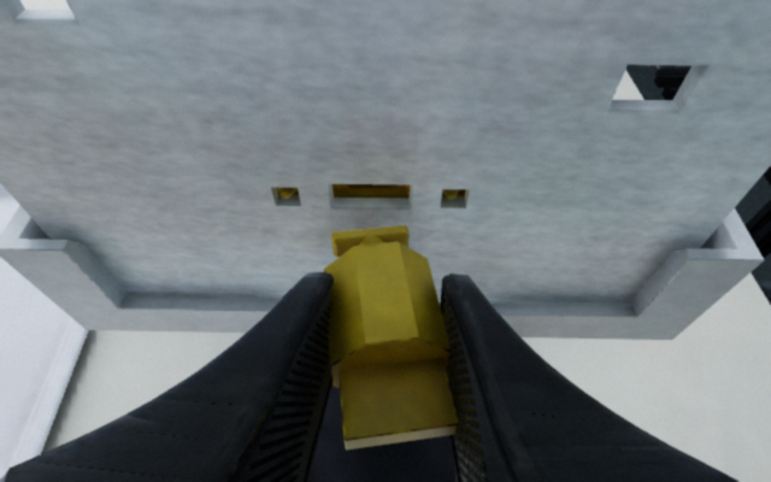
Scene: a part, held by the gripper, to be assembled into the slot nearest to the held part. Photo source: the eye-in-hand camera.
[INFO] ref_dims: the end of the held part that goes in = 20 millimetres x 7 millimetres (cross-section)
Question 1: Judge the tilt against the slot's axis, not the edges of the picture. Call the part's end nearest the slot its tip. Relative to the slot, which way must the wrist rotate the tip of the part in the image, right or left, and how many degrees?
Right, 9.0 degrees
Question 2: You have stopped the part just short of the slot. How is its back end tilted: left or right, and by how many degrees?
Right, 9.0°
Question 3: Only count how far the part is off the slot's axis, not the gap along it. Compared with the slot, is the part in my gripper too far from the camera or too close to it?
It's too far from the camera.
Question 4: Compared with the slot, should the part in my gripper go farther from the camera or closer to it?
It should go closer to the camera.
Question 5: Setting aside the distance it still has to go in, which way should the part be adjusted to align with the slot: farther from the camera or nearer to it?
Nearer
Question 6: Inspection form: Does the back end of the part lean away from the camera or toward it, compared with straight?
The back end leans 2.0° toward the camera.
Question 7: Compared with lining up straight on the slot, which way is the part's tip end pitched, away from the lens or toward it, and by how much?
Away from the lens, 2.0°
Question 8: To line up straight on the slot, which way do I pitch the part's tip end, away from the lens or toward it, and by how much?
Toward the lens, 2.0°
